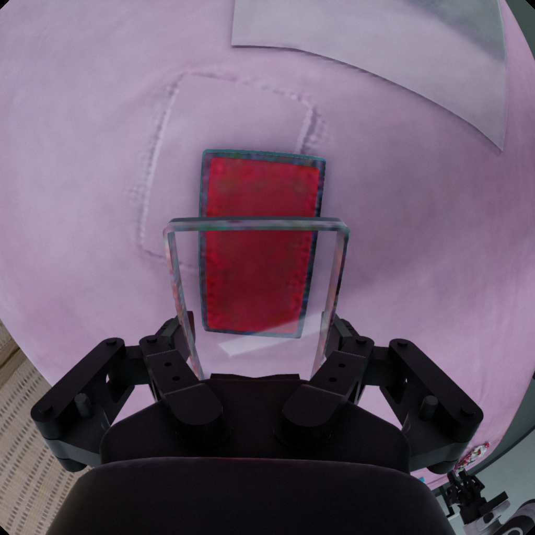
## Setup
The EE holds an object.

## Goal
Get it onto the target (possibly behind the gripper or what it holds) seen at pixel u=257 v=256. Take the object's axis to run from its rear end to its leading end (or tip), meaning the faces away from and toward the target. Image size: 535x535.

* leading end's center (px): x=255, y=330
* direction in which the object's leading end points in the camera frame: [-0.03, -0.51, 0.86]
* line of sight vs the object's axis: 44 deg
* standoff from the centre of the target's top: 33 mm
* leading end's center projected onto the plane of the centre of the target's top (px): x=256, y=301
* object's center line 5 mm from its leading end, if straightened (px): x=255, y=335
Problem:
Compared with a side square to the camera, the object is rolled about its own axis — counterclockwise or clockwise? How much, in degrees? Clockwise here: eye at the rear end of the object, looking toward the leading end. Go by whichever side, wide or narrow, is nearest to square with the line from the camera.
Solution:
counterclockwise, 1 deg
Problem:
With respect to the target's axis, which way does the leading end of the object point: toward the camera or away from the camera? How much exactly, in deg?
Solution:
toward, 9 deg
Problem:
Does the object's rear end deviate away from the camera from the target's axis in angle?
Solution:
yes
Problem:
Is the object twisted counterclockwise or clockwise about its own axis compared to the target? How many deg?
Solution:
counterclockwise, 4 deg
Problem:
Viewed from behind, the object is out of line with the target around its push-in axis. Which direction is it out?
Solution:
Counterclockwise
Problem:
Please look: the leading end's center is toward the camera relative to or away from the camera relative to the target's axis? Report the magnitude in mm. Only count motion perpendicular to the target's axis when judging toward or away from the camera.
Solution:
away, 31 mm
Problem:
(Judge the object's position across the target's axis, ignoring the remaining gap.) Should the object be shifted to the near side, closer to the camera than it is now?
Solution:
Yes
